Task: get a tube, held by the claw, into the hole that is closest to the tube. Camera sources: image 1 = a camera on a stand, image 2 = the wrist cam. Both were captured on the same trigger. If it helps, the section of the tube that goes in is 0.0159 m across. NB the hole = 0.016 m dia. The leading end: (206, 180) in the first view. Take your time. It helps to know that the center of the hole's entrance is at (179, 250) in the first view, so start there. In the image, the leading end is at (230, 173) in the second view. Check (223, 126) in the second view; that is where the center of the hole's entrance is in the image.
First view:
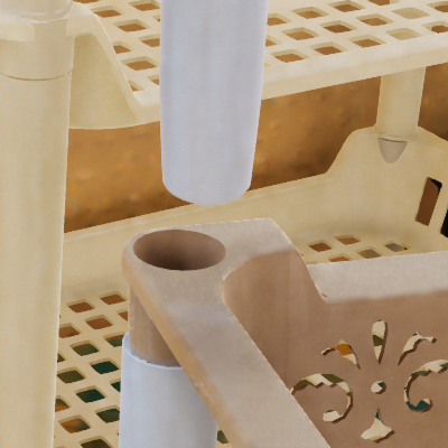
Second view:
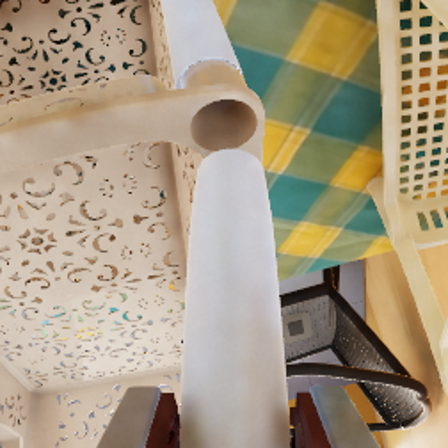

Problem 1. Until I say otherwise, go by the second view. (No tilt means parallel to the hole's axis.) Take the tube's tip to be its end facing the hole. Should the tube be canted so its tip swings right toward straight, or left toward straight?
Left
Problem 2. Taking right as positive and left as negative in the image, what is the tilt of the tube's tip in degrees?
8.0°
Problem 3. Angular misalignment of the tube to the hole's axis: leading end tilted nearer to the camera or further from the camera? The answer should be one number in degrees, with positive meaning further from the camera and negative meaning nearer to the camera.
6.2
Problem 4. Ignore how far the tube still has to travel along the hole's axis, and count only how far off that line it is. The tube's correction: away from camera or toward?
Toward the camera.
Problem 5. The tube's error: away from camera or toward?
Away from the camera.
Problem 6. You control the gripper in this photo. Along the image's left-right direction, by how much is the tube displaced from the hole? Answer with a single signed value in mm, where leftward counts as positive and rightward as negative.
+1.2 mm
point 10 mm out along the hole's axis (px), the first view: (182, 198)
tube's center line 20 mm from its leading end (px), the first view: (210, 79)
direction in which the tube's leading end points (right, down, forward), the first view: [0.03, 0.80, 0.60]
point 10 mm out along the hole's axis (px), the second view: (230, 152)
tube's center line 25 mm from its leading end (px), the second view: (231, 254)
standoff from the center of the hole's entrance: 13.2 mm
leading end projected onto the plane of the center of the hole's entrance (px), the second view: (221, 138)
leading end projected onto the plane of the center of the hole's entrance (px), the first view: (201, 249)
